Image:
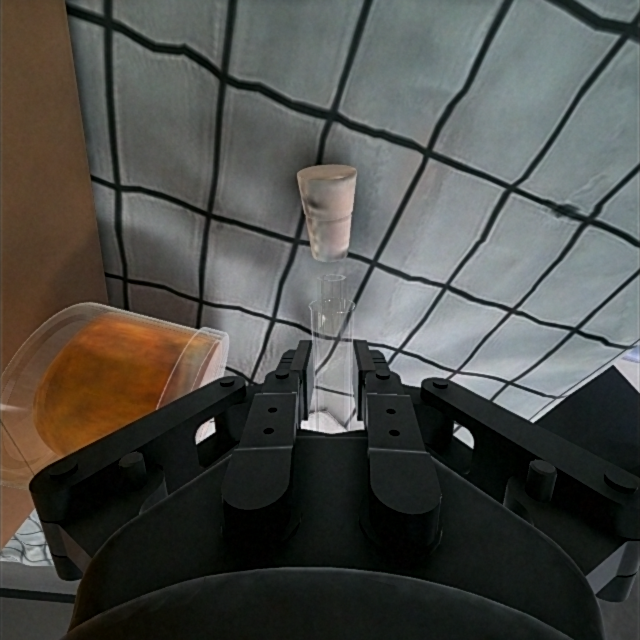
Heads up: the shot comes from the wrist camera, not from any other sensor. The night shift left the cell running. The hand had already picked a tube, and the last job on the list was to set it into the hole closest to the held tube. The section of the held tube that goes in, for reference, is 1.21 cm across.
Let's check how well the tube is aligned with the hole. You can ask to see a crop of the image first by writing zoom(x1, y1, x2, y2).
zoom(250, 220, 430, 400)
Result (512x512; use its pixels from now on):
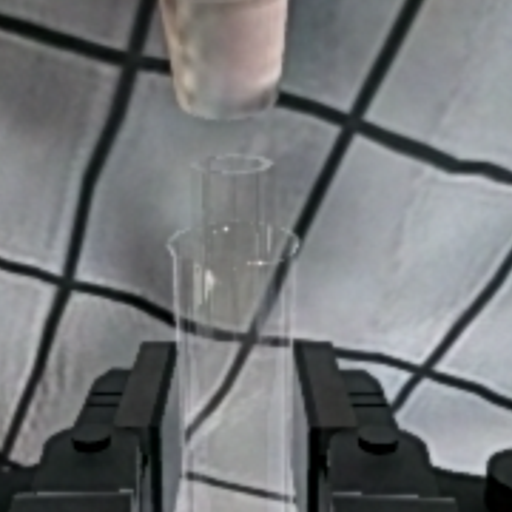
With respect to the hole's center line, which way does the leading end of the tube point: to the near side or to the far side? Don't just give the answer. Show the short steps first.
Leading end at [232, 164]
50 mm back along its center line: [236, 447]
If it were straight, that would be at [241, 396]
The difference has a component of 59.6 px to the near side
At about 4.08 px/mm, that's 59.6 / 4.08 = 14.6 mm
Its rear end leans asin(14.6 / 50) = 17° that way, so its leading end points to the far side
Final answer: far side
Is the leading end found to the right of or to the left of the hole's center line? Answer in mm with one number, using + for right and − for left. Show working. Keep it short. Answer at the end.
Leading end at [232, 164], hole at [227, 97]
Gap along the axis ≈ 11.3 mm
Pushed straight in, it lands at [229, 96]
Its miss has a component of 1.6 px right
Scale that way ≈ 6.87 px/mm
Offset = 1.6 / 6.87 = 0.2 mm
Final answer: 0.2
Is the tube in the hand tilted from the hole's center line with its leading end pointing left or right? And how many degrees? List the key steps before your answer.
Leading end at [232, 164]
50 mm back along its center line: [236, 447]
If it were straight, that would be at [241, 396]
The difference has a component of 6.4 px left
At about 5.56 px/mm, that's 6.4 / 5.56 = 1.2 mm
Its rear end leans asin(1.2 / 50) = 1° that way, so its leading end points right
Final answer: right, 1 deg
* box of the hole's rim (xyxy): [182, 77, 273, 118]
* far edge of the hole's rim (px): [226, 77]
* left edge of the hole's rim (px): [181, 99]
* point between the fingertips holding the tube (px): [236, 410]
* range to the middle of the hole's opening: 13.5 cm
